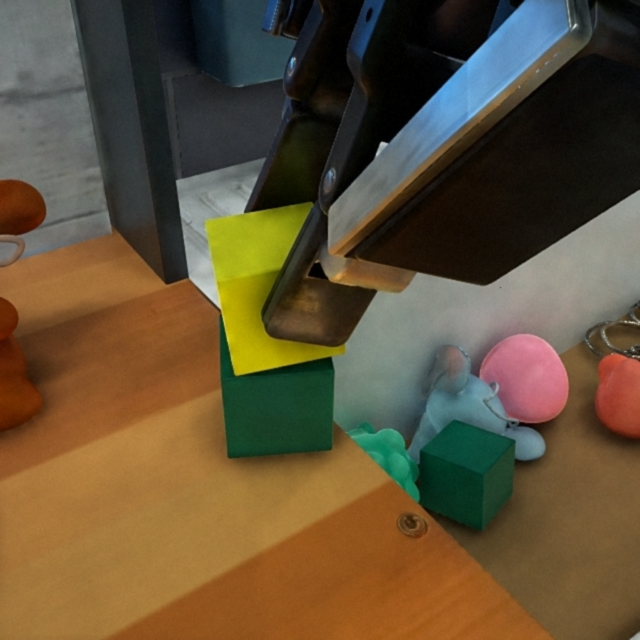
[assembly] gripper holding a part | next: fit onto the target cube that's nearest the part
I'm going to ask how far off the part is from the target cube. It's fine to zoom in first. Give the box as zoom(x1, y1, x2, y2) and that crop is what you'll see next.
zoom(180, 220, 420, 460)
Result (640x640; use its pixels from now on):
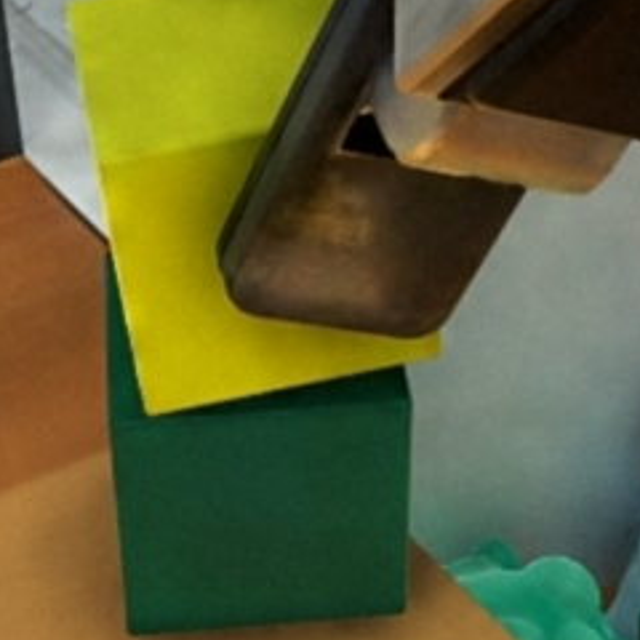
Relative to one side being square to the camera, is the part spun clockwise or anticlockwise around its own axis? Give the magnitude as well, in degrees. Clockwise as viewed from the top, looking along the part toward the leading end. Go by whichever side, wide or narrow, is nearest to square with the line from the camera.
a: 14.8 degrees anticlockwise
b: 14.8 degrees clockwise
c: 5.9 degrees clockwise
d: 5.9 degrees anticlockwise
d
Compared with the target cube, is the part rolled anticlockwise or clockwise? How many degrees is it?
anticlockwise, 5.9 degrees
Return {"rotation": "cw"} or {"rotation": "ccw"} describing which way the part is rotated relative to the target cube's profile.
{"rotation": "ccw"}
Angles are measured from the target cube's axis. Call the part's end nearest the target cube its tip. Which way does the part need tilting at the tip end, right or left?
Left
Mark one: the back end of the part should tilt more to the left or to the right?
right
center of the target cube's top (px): (250, 320)
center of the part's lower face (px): (269, 298)
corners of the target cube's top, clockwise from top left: (102, 246), (377, 229), (415, 402), (105, 424)
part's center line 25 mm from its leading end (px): (240, 86)
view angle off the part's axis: 52.3 degrees
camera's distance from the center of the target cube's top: 19.5 cm
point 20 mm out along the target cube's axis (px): (245, 152)
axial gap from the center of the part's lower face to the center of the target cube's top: 2 mm
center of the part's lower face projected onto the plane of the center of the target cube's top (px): (269, 313)
